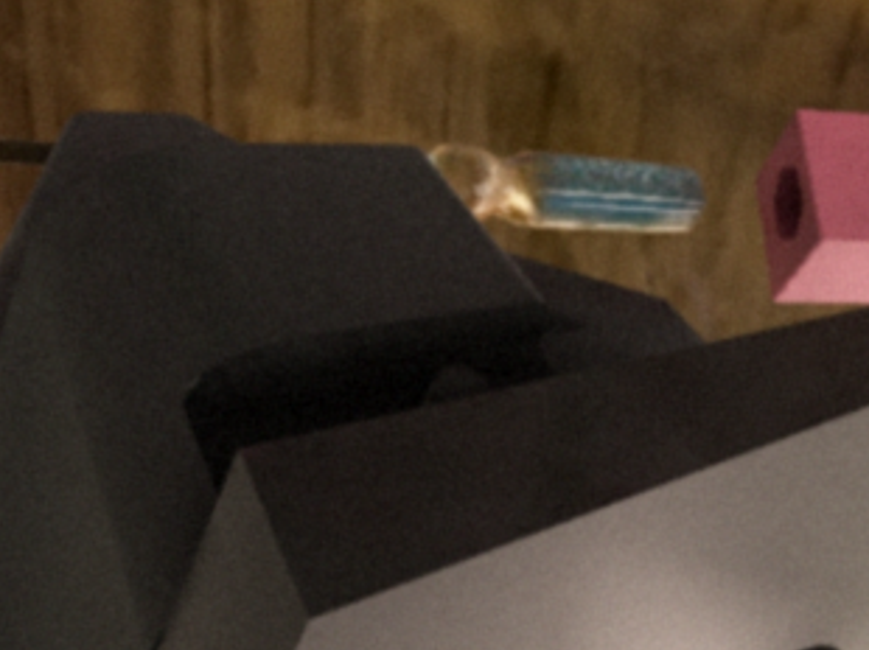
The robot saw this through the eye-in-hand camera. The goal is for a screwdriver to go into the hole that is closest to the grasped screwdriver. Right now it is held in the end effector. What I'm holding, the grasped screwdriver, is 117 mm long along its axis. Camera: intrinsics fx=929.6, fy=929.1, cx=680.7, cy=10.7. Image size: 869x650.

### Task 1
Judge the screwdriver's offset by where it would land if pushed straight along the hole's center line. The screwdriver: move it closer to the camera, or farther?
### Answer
Closer
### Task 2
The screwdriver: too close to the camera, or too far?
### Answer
Too far
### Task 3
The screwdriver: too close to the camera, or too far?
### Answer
Too far
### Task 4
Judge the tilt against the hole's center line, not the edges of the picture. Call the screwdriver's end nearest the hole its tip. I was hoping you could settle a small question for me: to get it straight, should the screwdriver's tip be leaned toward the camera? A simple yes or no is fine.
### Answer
Yes
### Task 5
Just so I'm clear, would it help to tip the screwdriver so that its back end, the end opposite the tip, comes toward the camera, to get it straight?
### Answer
No
